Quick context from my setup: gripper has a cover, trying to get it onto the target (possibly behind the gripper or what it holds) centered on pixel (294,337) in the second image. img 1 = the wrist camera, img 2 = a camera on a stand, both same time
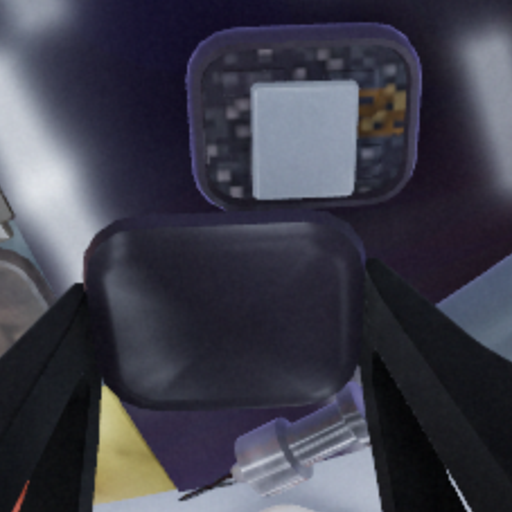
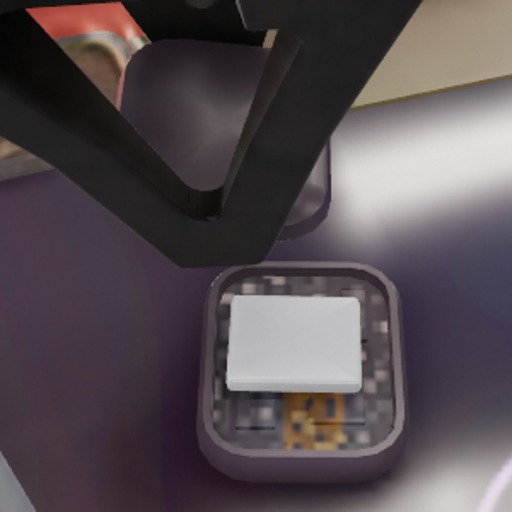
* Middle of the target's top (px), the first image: [305, 145]
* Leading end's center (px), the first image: [226, 313]
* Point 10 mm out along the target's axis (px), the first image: [312, 169]
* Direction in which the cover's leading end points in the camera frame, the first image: [-0.02, -0.23, 0.97]
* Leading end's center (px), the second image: [222, 141]
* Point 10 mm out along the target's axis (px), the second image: [295, 304]
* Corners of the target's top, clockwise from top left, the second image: [230, 291], [360, 294], [362, 385], [225, 382]
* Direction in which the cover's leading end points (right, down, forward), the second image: [-0.13, 0.59, 0.80]
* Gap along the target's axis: 33.6 mm
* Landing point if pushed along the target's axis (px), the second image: [229, 268]
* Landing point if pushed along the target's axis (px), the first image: [223, 206]
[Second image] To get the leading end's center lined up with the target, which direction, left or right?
Right
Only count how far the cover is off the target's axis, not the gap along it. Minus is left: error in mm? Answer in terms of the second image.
-11.9 mm
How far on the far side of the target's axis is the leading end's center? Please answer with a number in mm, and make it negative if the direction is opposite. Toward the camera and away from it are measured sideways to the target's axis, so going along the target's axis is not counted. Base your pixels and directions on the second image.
16.4
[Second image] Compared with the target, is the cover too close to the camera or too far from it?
Too far
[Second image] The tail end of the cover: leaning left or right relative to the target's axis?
Right
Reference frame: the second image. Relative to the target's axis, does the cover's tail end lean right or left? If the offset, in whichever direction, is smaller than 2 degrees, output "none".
Right
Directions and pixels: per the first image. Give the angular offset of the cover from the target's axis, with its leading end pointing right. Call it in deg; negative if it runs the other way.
-1
